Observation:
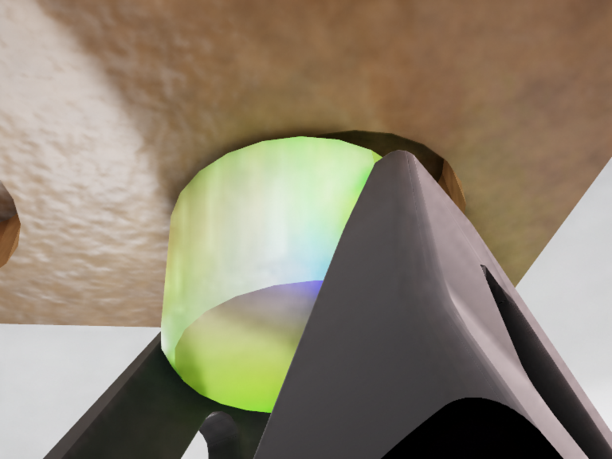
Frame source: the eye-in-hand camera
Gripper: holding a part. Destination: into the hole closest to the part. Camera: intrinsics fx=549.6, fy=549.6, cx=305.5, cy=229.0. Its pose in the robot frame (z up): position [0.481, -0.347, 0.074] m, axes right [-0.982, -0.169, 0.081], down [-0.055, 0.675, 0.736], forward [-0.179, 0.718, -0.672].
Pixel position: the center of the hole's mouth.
(341, 230)
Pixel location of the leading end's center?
(296, 233)
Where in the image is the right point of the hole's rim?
(465, 214)
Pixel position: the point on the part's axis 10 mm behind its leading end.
(303, 301)
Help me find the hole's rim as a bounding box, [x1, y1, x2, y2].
[216, 129, 466, 302]
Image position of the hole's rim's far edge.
(347, 300)
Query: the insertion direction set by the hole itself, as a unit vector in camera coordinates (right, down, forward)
[-0.08, -0.74, 0.67]
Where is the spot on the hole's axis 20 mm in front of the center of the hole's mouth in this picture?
(366, 376)
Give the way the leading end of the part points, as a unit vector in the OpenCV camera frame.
[-0.08, -0.75, 0.66]
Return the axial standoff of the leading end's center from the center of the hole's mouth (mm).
1 mm
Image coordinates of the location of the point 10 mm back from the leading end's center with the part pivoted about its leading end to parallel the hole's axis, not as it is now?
(302, 300)
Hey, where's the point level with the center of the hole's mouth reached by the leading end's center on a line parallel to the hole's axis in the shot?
(296, 229)
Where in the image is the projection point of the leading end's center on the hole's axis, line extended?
(342, 234)
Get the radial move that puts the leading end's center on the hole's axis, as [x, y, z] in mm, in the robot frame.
[-5.7, -0.4, 0.0]
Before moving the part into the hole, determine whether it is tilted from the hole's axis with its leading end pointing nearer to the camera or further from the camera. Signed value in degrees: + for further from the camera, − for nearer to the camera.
-1
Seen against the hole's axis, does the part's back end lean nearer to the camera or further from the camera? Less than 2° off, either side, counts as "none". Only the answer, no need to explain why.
none
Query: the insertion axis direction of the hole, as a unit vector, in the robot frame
[0.00, 0.00, -1.00]
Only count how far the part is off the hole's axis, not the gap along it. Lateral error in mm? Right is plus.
-6 mm
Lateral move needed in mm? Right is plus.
6 mm
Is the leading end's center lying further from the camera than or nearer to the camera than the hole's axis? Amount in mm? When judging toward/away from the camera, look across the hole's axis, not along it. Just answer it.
nearer, 1 mm
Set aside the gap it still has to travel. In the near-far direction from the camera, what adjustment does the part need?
Move it farther from the camera.
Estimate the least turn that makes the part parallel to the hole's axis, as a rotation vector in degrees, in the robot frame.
[1, 0, 0]
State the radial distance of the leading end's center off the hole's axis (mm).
6 mm
